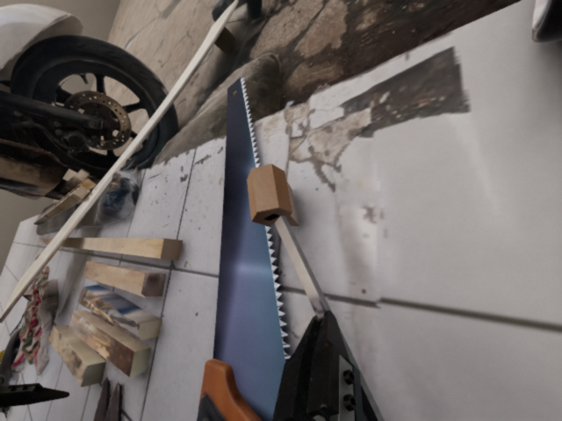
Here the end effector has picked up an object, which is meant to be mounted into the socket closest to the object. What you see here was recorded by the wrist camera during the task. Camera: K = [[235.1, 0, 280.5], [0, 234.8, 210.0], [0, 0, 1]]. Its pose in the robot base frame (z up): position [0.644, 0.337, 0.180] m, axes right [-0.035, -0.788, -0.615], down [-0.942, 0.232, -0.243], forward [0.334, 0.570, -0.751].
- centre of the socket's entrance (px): (271, 217)
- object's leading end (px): (279, 219)
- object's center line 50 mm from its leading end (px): (307, 278)
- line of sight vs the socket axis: 66.8 degrees
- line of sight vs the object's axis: 64.3 degrees
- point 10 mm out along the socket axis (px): (273, 228)
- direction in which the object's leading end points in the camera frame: [-0.39, -0.80, 0.46]
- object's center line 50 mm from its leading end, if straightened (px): (290, 285)
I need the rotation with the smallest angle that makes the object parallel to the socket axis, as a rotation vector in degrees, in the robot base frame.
[-1, 5, -14]
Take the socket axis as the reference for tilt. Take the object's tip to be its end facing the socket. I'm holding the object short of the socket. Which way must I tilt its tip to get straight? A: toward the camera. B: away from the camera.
A
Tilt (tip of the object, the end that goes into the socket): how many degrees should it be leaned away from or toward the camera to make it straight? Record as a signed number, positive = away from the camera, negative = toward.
-4.4°
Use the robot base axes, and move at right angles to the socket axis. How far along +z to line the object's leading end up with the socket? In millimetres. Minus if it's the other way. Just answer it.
-0.7
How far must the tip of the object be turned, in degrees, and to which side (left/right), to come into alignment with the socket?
14.2 degrees, right
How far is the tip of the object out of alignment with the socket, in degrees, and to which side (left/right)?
14.2 degrees, left
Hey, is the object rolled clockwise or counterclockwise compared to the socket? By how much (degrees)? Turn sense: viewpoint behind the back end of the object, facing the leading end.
Unclear from this view: somewhere between 17.0 degrees clockwise and 20.0 degrees counterclockwise. A closer look or another angle would help.
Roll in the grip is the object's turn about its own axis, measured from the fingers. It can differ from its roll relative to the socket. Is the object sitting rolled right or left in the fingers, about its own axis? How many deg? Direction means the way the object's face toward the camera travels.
Can't tell exactly from this view: somewhere between 31.0 degrees left and 7.0 degrees right. A closer look or another angle would help.
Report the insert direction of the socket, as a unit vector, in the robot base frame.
[0.99, 0.15, 0.00]
